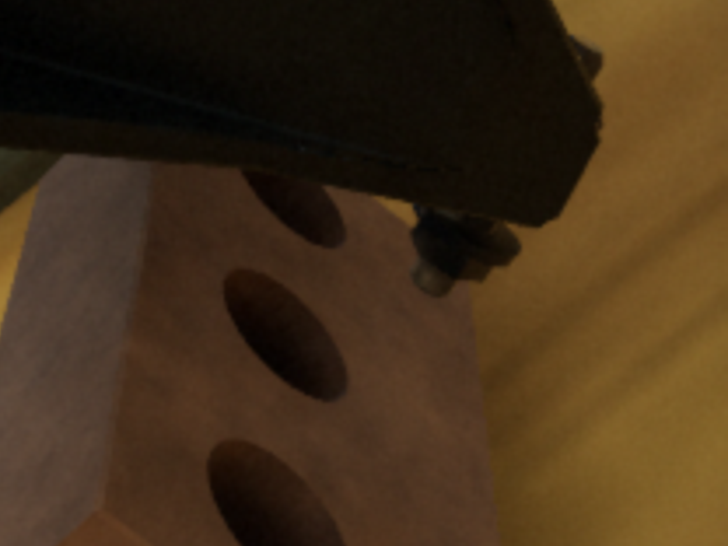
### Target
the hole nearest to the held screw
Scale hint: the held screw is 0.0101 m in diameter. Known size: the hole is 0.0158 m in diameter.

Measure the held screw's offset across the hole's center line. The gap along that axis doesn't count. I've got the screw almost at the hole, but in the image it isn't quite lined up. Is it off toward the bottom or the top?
bottom
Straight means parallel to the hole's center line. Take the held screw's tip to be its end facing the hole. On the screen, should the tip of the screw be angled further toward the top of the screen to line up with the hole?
Yes
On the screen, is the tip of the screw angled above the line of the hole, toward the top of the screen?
No
